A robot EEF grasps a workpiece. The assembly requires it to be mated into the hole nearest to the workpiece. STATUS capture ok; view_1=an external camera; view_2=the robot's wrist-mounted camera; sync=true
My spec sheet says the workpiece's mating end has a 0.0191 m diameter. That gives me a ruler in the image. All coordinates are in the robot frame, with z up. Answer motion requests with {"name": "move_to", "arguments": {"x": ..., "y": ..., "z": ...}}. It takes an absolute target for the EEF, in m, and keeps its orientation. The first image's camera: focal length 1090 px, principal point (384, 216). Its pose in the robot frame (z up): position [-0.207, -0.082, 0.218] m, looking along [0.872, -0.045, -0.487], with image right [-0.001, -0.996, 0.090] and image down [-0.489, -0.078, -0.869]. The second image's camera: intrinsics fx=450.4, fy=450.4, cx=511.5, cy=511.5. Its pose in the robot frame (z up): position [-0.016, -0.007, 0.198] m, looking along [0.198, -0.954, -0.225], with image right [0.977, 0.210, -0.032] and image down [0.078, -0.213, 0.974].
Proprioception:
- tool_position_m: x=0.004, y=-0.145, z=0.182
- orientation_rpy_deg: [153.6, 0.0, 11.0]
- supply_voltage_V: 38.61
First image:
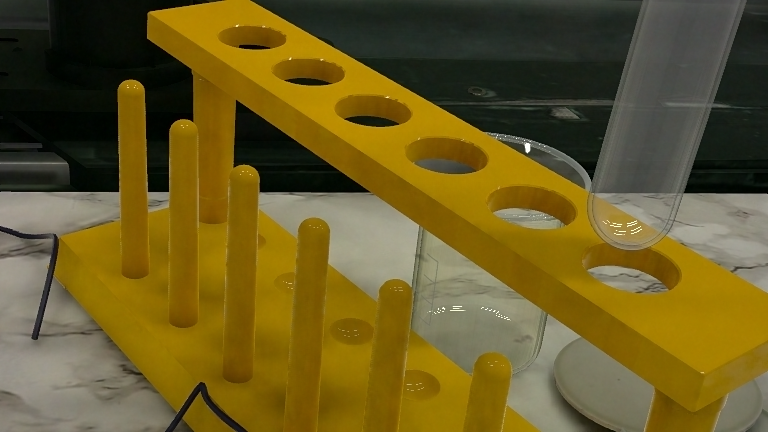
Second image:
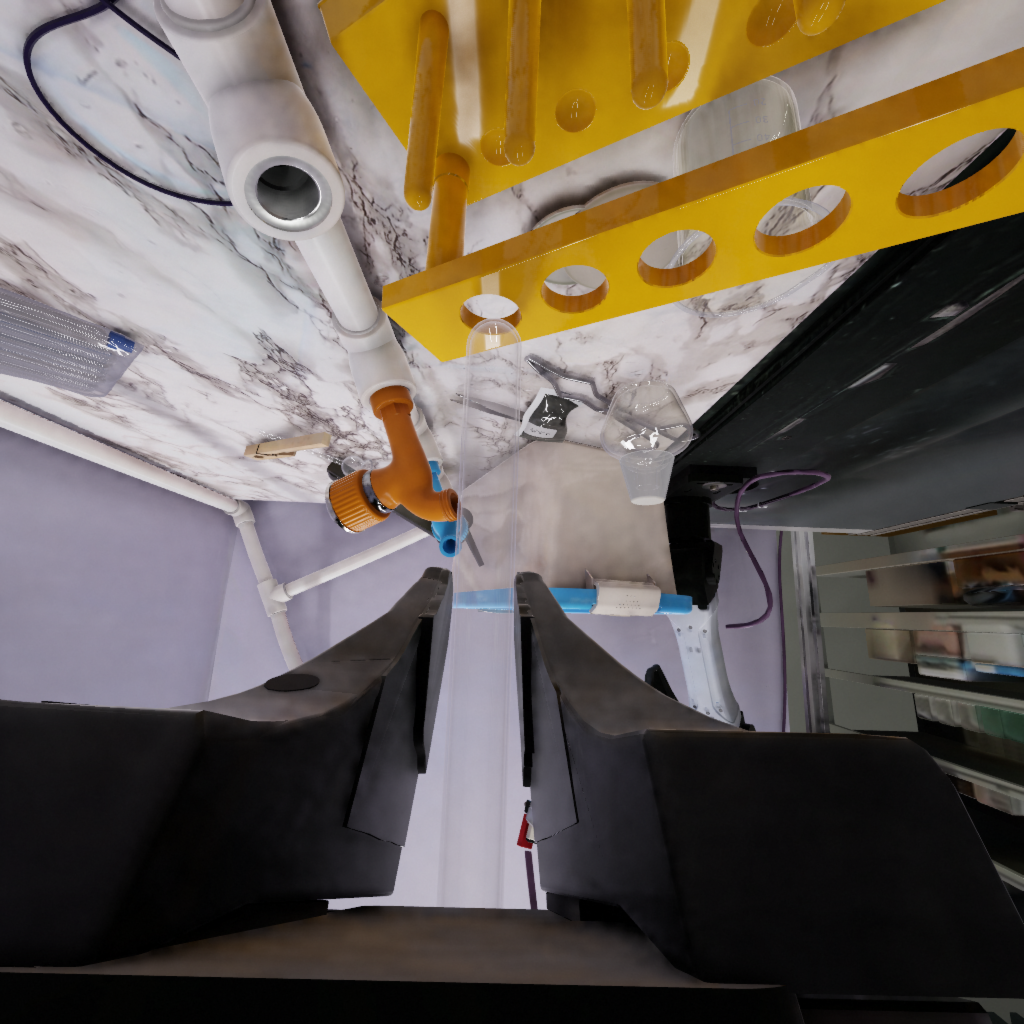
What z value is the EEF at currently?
0.182 m
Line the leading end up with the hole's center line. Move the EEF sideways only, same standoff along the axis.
{"name": "move_to", "arguments": {"x": 0.003, "y": -0.148, "z": 0.182}}
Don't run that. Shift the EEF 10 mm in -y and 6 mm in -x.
{"name": "move_to", "arguments": {"x": -0.002, "y": -0.155, "z": 0.182}}
